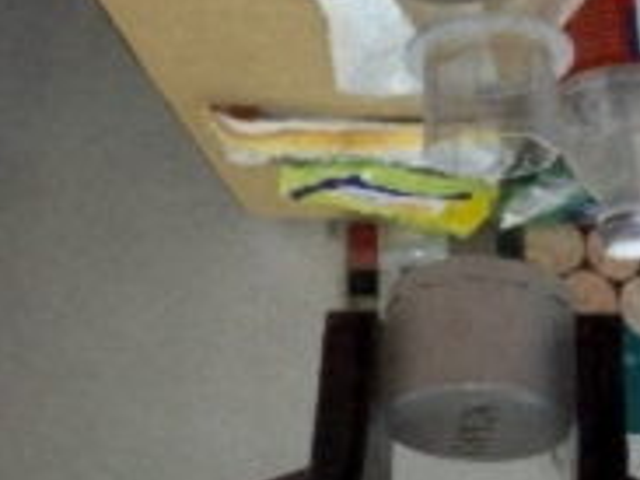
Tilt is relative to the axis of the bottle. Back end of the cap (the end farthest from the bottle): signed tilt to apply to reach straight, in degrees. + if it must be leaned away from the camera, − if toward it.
20°
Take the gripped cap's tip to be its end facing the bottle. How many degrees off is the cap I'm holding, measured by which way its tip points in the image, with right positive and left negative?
4°
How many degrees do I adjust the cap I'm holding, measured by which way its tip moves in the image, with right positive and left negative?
-4°
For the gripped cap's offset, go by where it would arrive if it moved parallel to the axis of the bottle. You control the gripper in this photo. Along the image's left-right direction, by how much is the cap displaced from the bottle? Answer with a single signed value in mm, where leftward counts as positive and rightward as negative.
+2 mm
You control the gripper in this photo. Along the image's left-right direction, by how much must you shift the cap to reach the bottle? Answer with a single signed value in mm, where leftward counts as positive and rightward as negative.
-2 mm
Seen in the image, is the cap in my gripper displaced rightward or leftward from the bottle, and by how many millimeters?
Leftward, 2 mm
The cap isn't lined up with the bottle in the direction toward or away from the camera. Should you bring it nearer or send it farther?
Farther
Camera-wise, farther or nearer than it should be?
Nearer
